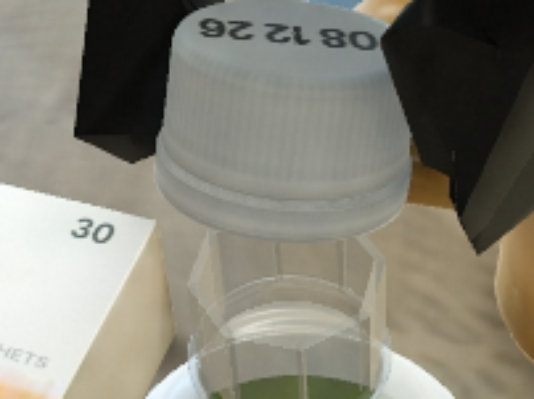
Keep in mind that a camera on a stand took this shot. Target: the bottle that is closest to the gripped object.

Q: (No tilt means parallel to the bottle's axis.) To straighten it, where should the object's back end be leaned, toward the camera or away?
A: It should be leaned toward the camera.
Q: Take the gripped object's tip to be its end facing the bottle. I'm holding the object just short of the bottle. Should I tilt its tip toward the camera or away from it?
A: Away from the camera.
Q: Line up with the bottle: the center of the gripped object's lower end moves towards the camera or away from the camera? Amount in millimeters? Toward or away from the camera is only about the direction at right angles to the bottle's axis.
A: towards, 0.6 mm
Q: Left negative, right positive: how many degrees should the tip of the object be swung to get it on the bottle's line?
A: 10°
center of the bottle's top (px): (285, 271)
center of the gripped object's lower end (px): (278, 189)
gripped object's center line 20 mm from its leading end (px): (296, 42)
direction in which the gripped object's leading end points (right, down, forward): [-0.07, 0.90, 0.42]
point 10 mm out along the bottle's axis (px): (282, 221)
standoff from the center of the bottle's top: 15.4 mm
